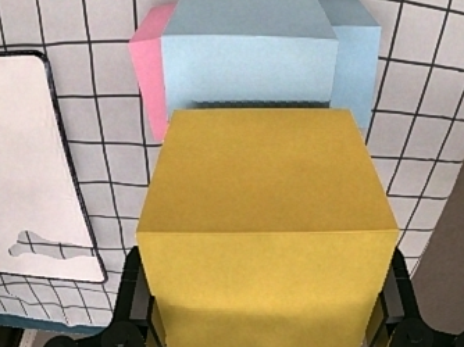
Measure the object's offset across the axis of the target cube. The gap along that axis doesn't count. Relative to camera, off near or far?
Far

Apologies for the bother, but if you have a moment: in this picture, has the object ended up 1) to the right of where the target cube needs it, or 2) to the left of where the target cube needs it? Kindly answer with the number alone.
1

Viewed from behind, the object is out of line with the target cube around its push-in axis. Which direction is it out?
Counterclockwise

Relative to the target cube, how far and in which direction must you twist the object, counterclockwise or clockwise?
Twist it 2° clockwise.

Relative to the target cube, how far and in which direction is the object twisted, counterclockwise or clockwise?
It's twisted 2° counterclockwise.

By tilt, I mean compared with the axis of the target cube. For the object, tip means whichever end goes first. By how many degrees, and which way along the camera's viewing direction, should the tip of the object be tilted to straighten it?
4° toward the camera

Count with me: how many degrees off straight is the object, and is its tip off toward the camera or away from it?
4 degrees, away from the camera.
